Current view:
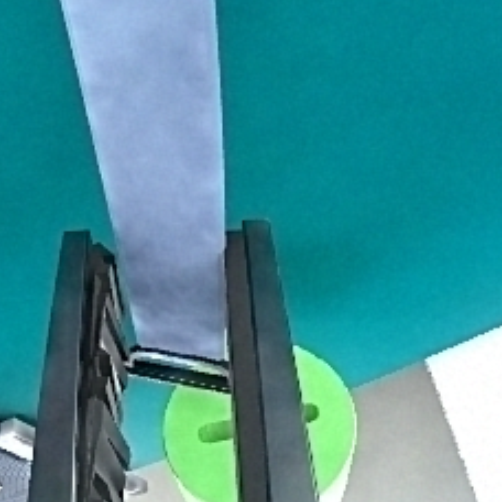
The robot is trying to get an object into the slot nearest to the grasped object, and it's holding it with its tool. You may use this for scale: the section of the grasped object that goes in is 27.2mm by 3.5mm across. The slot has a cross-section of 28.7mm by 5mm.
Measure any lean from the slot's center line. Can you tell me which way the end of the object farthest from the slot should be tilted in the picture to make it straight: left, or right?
Left

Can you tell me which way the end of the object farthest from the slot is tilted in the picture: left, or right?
Right

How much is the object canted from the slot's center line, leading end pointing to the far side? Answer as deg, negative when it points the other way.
1

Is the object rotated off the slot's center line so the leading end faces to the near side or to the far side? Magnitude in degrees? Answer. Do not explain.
1° to the far side

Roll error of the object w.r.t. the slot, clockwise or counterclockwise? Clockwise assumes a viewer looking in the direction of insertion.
clockwise

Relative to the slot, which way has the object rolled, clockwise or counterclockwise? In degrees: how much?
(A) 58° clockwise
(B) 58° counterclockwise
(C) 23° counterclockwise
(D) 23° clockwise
D
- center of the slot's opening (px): [258, 423]
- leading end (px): [182, 382]
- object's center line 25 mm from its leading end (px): [166, 315]
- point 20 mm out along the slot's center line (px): [254, 384]
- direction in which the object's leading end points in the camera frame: [0.08, 0.56, 0.82]
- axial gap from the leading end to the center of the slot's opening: 24.7 mm
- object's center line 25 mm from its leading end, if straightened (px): [161, 314]
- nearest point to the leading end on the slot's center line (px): [252, 373]
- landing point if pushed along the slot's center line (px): [198, 431]
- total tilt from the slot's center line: 2°
